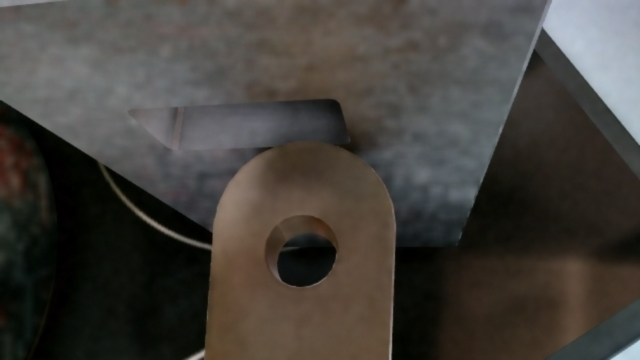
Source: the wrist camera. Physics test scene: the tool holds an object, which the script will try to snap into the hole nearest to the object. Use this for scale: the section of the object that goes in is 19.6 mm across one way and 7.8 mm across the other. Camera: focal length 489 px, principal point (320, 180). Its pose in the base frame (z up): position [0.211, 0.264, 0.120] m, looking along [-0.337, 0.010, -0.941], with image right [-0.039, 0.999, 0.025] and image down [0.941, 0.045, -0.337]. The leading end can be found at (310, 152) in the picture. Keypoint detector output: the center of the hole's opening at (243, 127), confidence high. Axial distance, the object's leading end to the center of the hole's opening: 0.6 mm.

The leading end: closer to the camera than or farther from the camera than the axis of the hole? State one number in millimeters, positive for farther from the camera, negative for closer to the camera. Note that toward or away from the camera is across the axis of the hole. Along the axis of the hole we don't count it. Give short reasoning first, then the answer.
Leading end at (310, 152), hole at (243, 127)
Gap along the axis ≈ 0.6 mm
Pushed straight in, it lands at (310, 147)
Its miss has a component of 14.6 px farther from the camera
Scale that way ≈ 3.57 px/mm
Offset = 14.6 / 3.57 = 4.1 mm
Final answer: 4.1

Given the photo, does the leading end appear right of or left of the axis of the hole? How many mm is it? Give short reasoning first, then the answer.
Leading end at (310, 152), hole at (243, 127)
Gap along the axis ≈ 0.6 mm
Pushed straight in, it lands at (310, 147)
Its miss has a component of 68.2 px right
Scale that way ≈ 8.69 px/mm
Offset = 68.2 / 8.69 = 7.8 mm
Final answer: right, 7.8 mm

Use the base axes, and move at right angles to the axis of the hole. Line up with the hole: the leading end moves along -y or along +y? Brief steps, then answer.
Move right ≈ -7.8 mm, along [0.00, 1.00, -0.09]
Move farther from the camera ≈ -4.1 mm, along [0.00, -0.09, -1.00]
y: -7.8 × 1.0 + -4.1 × -0.09 = -7.4 mm
Final answer: -y

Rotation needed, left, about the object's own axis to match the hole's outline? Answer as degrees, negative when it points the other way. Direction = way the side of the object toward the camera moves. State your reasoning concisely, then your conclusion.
Across its leading end, its midline runs from (267, 152) to (354, 152)
Matched to the hole, that would run from (268, 154) to (354, 151)
So it's rolled about 5° right
Final answer: 5

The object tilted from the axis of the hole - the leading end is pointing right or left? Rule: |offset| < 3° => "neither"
neither

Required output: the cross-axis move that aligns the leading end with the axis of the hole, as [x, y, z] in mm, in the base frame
[0.0, -7.5, 4.7]

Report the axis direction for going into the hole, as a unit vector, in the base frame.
[-1.00, 0.00, 0.00]

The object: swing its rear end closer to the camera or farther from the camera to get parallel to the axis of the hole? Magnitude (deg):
farther, 1°

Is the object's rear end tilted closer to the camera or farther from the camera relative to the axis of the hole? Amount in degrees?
closer, 1°

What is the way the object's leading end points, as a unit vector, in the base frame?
[-1.00, 0.00, -0.02]

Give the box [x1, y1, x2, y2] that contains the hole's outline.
[123, 98, 351, 150]

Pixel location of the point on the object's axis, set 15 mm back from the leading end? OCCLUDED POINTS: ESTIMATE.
(304, 278)

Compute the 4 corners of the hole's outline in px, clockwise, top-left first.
(123, 109), (338, 98), (351, 144), (170, 150)

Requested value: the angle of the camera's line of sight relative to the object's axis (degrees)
66°

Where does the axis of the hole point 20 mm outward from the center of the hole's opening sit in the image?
(224, 314)

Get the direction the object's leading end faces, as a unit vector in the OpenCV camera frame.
[0.04, -0.93, 0.35]

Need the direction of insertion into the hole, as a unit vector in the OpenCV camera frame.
[0.04, -0.94, 0.34]

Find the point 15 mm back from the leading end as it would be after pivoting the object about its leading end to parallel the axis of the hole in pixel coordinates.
(304, 278)
